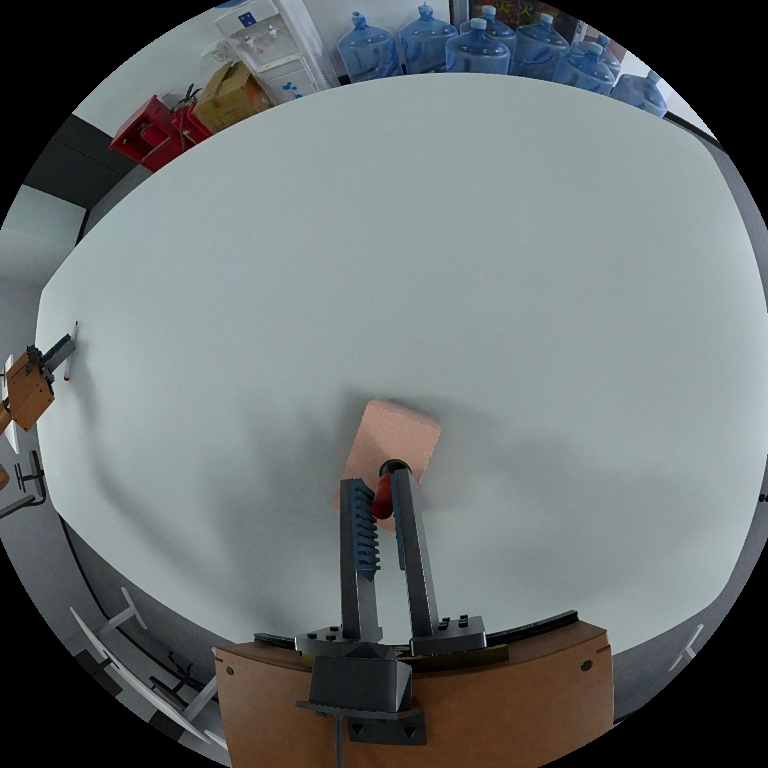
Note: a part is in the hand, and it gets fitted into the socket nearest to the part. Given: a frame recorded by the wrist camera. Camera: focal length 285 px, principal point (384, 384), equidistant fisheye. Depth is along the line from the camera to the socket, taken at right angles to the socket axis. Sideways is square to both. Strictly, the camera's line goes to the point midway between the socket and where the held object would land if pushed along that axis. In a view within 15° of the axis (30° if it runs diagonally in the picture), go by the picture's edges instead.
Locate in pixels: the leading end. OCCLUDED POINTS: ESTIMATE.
(391, 484)
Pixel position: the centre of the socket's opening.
(395, 474)
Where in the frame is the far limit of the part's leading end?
(386, 495)
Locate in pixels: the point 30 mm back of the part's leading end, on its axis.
(382, 508)
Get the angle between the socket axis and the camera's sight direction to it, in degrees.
21°
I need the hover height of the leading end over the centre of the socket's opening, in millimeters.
8.0 mm
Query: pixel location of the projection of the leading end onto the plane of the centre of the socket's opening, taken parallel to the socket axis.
(393, 479)
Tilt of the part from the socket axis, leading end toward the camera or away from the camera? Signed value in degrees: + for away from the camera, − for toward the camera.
0
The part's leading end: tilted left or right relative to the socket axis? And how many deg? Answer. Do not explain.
Left, 1°
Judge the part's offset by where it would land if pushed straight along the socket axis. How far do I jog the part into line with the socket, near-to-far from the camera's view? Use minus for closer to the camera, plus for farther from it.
-3.6 mm
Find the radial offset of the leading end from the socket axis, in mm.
3.6 mm
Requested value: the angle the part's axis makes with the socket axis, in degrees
1°
